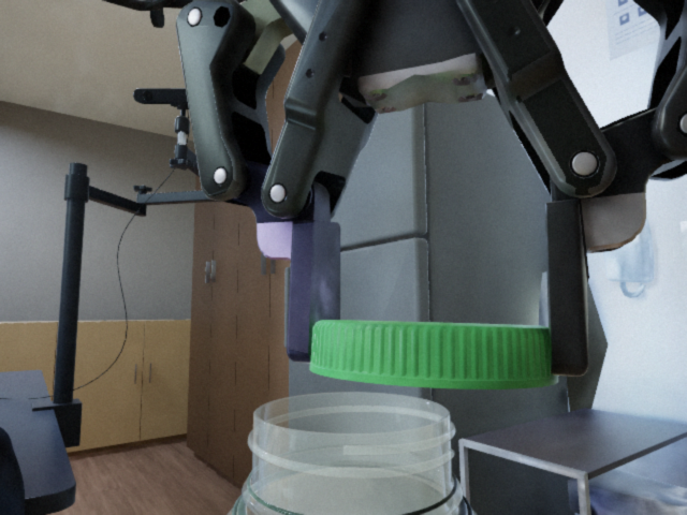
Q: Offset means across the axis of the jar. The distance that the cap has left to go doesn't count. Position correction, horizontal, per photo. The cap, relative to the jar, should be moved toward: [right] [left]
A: Left
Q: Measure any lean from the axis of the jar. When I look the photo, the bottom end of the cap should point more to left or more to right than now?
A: right
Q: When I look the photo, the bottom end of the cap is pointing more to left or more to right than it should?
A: left
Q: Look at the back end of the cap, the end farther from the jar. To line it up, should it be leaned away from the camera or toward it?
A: Toward it
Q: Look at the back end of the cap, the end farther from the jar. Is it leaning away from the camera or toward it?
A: Away
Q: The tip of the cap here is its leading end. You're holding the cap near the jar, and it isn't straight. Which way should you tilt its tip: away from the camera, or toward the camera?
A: away
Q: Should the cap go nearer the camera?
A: Yes
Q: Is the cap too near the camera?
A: No
